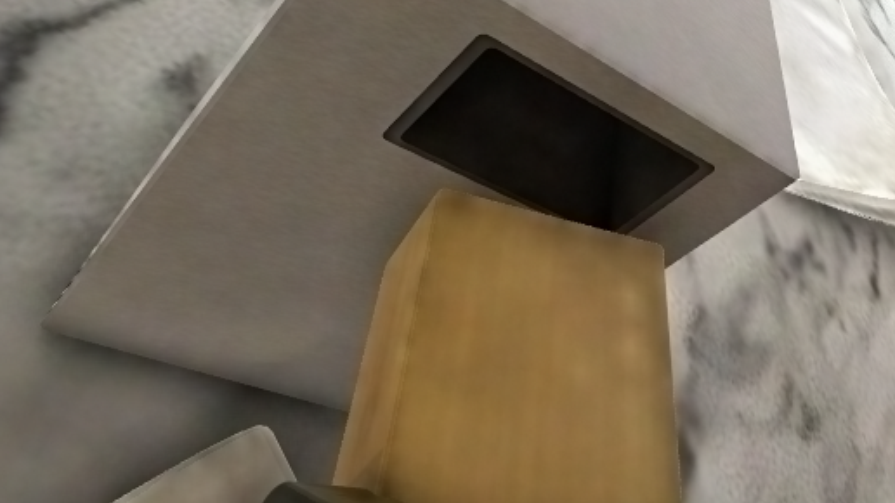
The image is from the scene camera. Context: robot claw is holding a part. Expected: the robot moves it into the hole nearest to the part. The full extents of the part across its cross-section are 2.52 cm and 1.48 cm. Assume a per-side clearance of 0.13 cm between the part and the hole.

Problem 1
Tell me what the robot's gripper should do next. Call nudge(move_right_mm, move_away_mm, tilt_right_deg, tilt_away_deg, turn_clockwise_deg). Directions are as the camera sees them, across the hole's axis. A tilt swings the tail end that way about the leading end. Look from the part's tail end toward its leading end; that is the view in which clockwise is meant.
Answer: nudge(1.0, -7.8, -5, -1, 9)
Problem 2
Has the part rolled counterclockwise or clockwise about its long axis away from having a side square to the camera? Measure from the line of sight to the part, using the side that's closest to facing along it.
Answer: Clockwise
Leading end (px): (529, 252)
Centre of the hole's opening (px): (555, 153)
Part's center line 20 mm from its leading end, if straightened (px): (493, 457)
